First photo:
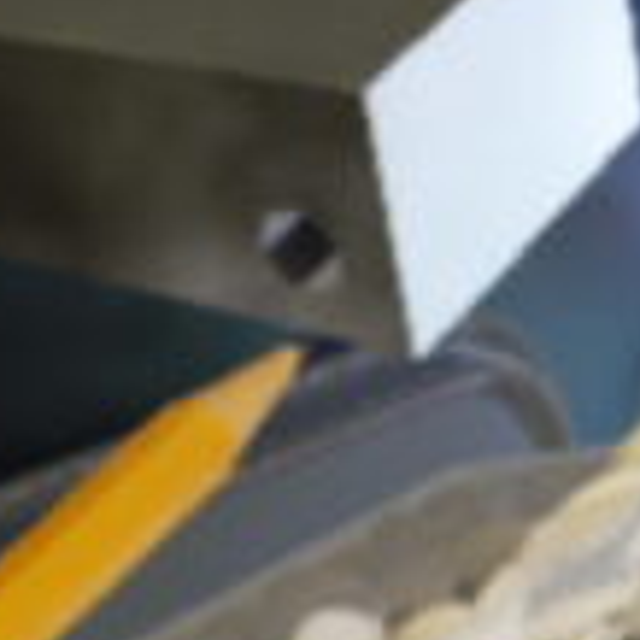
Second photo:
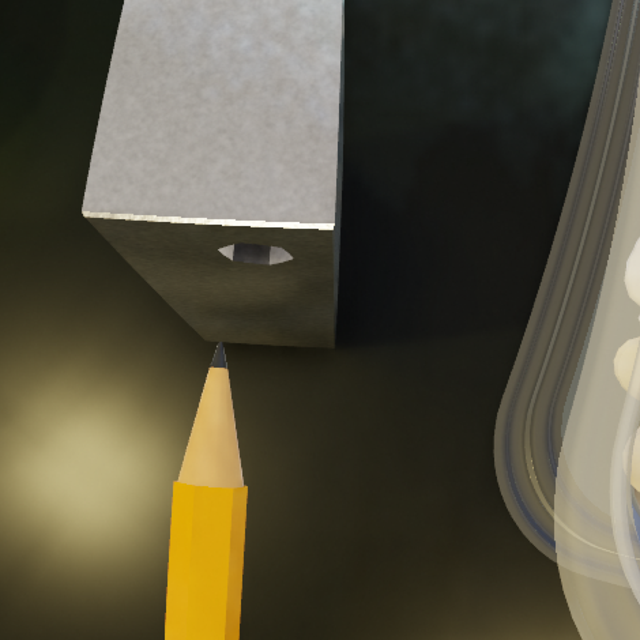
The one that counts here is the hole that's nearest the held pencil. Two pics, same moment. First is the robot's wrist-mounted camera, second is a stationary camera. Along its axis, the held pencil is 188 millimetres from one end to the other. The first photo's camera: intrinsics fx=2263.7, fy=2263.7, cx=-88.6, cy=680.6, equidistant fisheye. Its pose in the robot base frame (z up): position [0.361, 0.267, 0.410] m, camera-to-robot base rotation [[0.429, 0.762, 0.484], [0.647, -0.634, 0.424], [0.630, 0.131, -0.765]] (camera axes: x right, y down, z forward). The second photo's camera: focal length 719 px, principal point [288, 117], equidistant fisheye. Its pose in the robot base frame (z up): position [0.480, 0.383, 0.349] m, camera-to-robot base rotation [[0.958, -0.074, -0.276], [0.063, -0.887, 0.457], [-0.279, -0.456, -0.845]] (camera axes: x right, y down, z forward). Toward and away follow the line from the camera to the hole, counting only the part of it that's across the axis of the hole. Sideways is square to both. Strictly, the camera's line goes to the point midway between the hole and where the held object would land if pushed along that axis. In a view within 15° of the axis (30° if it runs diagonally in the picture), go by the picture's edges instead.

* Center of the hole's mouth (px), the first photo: [300, 251]
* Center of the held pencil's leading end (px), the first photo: [310, 335]
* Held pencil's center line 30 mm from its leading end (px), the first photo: [99, 532]
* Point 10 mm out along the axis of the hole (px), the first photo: [242, 306]
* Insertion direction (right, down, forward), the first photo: [0.65, -0.63, 0.42]
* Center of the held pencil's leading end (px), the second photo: [220, 341]
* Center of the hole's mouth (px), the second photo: [255, 254]
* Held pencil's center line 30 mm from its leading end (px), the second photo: [203, 605]
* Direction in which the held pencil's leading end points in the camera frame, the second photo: [0.05, -0.91, 0.41]
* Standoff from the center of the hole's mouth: 13.6 mm
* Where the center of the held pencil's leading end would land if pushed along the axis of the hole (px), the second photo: [231, 227]
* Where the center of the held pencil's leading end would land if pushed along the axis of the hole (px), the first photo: [389, 256]

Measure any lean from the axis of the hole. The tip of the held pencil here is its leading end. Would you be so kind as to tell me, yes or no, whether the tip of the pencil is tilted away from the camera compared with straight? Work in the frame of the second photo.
No

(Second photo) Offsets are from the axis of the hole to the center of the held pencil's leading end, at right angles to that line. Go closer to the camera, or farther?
Farther.

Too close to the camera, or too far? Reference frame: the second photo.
Too close.

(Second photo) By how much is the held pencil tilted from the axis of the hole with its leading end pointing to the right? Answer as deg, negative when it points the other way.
-1

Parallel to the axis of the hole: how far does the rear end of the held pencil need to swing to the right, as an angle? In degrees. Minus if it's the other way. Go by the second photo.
-1

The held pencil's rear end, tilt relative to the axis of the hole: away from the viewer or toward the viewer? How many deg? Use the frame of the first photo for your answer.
Away, 2°

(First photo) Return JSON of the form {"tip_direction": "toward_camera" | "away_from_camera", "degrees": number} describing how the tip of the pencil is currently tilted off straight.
{"tip_direction": "toward_camera", "degrees": 2}

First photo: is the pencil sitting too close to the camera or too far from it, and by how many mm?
too close to the camera, 8.9 mm

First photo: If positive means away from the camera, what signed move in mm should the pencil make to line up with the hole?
+8.9 mm
